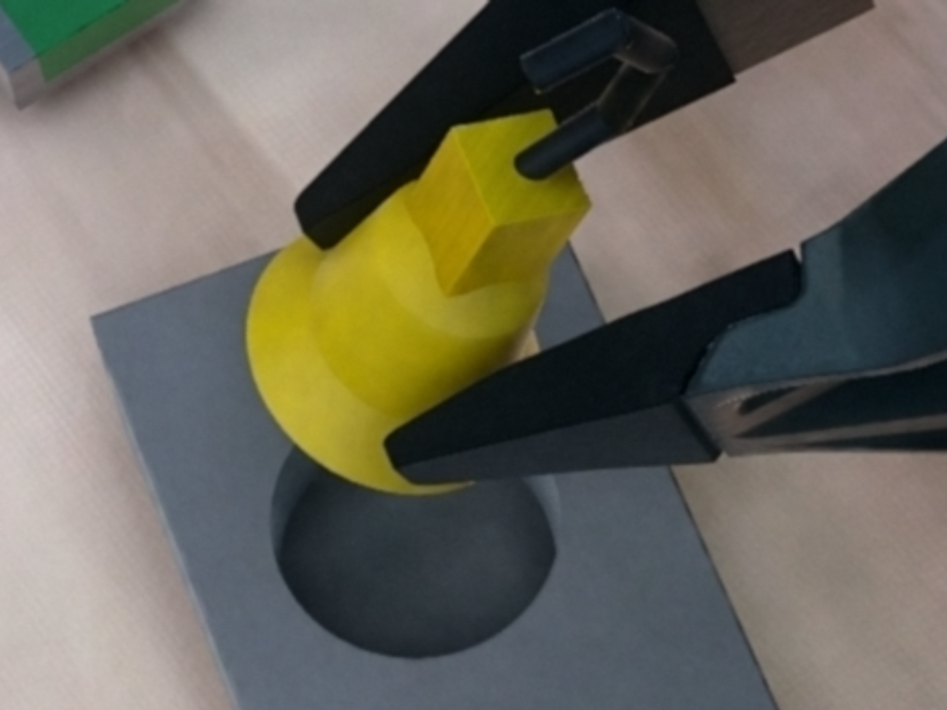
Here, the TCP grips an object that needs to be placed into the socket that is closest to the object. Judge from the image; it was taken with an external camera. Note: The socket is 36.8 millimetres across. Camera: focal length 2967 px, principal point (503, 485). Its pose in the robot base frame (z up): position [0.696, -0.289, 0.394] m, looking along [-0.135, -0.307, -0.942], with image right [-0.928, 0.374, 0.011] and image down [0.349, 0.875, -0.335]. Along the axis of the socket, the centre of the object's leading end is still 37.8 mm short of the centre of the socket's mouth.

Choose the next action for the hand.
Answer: Swing the object's tail end 19° to the left and 5° nearer to the camera, pivoting on its leading end. Move the object 1.2 mm to the right and 7.2 mm nearer to the camera. Then guide it straight in.
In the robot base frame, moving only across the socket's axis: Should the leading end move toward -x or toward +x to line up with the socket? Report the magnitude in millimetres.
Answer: 1.1 mm +x
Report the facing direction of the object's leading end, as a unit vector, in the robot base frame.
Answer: [0.34, -0.02, -0.94]
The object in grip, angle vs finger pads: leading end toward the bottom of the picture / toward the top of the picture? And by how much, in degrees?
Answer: 0°
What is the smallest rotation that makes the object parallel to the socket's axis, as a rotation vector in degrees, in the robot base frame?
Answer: [1, 20, 0]
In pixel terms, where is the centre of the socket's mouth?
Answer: (415, 518)
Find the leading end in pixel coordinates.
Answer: (396, 353)
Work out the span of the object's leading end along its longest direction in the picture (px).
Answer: 309
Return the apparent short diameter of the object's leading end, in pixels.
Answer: 258
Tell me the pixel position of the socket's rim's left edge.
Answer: (269, 527)
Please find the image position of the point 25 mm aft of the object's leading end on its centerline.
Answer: (466, 250)
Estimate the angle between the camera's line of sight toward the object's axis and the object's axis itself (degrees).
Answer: 33
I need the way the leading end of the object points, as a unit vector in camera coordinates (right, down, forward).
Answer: [-0.33, 0.41, 0.85]
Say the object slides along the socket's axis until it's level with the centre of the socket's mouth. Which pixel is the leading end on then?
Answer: (403, 465)
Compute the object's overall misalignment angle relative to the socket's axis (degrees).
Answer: 20
